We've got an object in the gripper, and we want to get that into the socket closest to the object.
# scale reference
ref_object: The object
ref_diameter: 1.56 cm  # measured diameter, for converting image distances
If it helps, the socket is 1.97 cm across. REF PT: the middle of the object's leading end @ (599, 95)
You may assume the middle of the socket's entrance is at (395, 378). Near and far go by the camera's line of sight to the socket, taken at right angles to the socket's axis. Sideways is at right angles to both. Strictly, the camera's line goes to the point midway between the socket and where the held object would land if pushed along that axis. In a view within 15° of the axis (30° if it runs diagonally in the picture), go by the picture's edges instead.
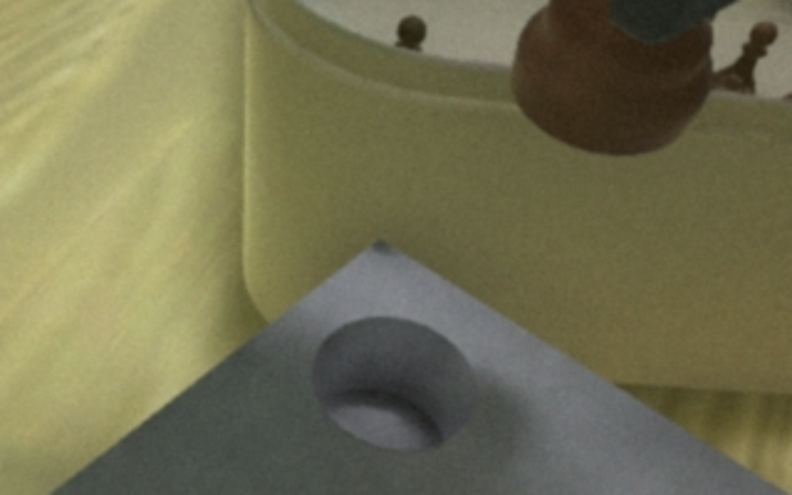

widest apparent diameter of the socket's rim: 169 px
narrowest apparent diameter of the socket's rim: 128 px
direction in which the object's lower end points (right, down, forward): [-0.06, 0.51, 0.86]
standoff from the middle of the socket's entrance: 34.6 mm
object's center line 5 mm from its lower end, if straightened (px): (625, 36)
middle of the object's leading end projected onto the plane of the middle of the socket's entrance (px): (481, 359)
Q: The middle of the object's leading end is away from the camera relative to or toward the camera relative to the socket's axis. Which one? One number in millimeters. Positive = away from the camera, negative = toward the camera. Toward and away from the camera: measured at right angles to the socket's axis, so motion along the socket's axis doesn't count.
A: 7.6
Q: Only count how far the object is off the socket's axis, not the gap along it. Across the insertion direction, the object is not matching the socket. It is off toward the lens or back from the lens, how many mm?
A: Back from the lens, 7.6 mm.
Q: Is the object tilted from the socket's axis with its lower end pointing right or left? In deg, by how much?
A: right, 2 degrees
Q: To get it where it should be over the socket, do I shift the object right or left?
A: left
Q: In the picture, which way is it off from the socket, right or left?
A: right
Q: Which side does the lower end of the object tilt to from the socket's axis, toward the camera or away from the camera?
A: away
